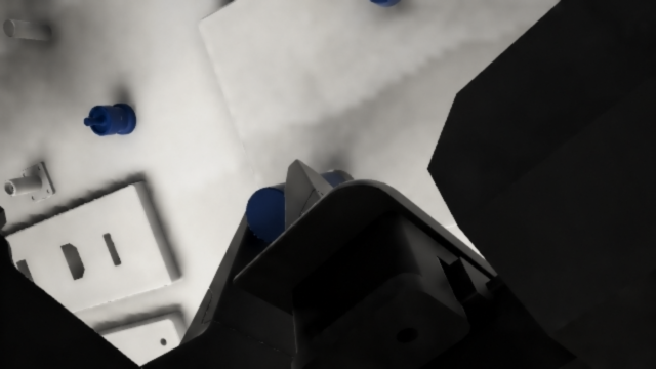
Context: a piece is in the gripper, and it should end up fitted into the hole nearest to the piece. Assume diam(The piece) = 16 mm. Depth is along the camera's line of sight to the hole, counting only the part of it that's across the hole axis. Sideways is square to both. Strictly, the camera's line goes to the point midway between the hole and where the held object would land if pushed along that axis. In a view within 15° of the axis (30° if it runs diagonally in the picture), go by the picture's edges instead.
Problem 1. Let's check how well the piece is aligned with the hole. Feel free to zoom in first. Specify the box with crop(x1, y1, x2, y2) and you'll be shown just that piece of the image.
crop(240, 130, 390, 280)
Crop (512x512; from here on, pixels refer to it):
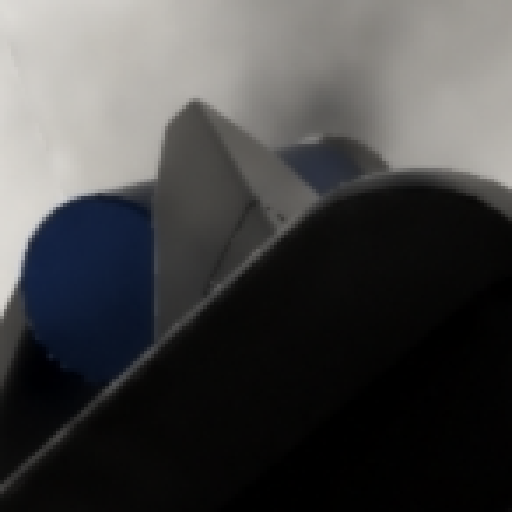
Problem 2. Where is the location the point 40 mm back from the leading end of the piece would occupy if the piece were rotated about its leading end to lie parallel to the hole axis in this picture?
(155, 305)
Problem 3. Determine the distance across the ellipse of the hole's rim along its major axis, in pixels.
154 px
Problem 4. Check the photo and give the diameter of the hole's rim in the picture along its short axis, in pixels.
141 px
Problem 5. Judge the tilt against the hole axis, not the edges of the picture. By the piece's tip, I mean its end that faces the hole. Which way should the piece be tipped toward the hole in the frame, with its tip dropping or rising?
rising
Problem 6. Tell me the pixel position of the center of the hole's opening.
(331, 211)
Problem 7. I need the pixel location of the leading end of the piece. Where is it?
(312, 215)
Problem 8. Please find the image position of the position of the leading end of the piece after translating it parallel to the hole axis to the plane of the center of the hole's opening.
(315, 213)
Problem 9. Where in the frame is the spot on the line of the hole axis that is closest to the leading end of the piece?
(328, 213)
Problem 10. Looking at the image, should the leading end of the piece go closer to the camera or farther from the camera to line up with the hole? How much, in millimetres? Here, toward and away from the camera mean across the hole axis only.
closer, 1.8 mm
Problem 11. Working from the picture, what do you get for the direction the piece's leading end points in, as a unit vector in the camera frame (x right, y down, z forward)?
[0.36, -0.11, 0.93]
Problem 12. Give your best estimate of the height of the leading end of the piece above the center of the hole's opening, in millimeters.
1.1 mm
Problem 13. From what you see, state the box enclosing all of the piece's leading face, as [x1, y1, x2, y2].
[245, 142, 381, 287]
